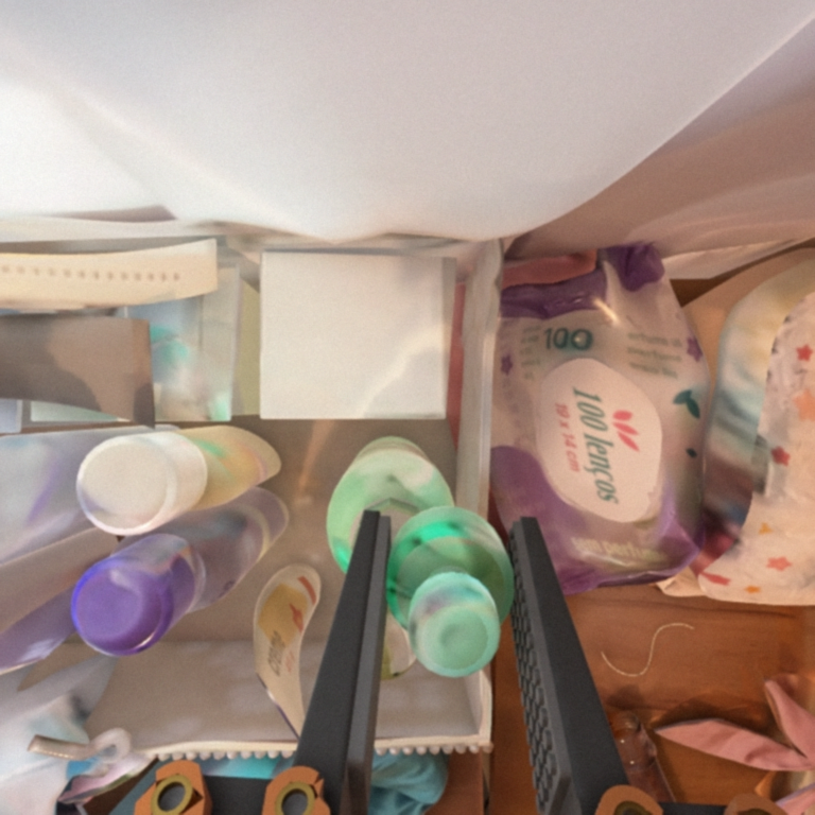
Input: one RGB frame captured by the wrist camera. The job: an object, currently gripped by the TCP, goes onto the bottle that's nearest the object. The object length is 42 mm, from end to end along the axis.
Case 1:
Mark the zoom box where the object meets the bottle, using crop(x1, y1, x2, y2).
crop(260, 390, 580, 710)
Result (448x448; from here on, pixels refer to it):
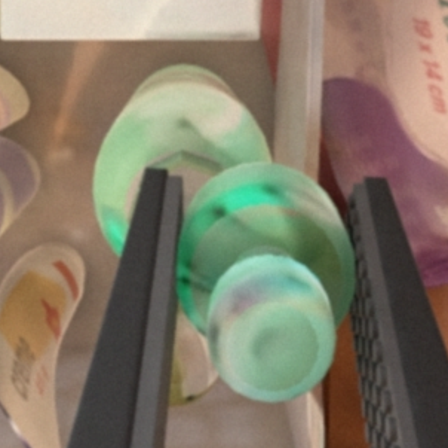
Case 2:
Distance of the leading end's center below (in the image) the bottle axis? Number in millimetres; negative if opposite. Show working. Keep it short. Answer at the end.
Leading end at [261, 242], bottle at [185, 217]
Gap along the axis ≈ 28.8 mm
Pushed straight on, it lands at [248, 207]
Its miss has a component of 9.8 px up in the image
Scale that way ≈ 4.1 px/mm
Offset = 9.8 / 4.1 = 2.4 mm
Answer: -2.4
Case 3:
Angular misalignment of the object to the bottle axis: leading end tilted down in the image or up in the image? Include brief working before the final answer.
Leading end at [261, 242]
30 mm back along its center line: [268, 309]
If it were straight, that would be at [281, 296]
The difference has a component of 13.0 px down in the image
At about 6.1 px/mm, that's 13.0 / 6.1 = 2.1 mm
Its tail end leans asin(2.1 / 30) = 4° that way, so its leading end points up in the image
Answer: Up
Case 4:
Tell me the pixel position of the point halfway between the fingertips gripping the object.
[263, 217]
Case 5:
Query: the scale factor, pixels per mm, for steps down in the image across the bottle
4.1
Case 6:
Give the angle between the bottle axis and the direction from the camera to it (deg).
15
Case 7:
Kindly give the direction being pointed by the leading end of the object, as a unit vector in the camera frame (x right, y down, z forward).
[0.04, -0.07, 1.00]
